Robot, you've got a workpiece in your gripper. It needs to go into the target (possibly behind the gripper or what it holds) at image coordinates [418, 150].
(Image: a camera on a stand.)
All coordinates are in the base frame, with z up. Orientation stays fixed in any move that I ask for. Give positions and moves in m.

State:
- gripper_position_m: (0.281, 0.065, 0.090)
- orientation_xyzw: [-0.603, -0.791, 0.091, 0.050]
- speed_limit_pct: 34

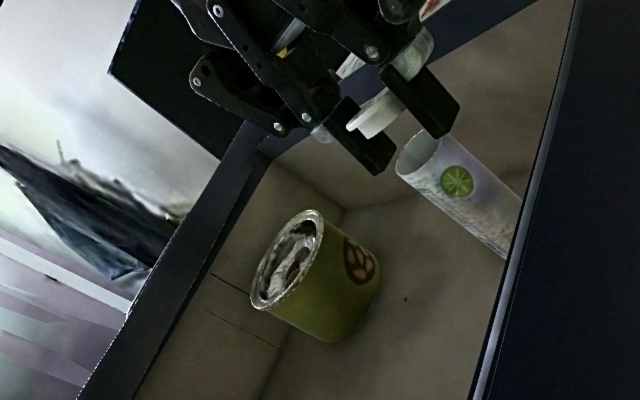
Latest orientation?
[-0.603, -0.791, 0.091, 0.050]

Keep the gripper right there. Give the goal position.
(0.281, 0.065, 0.090)
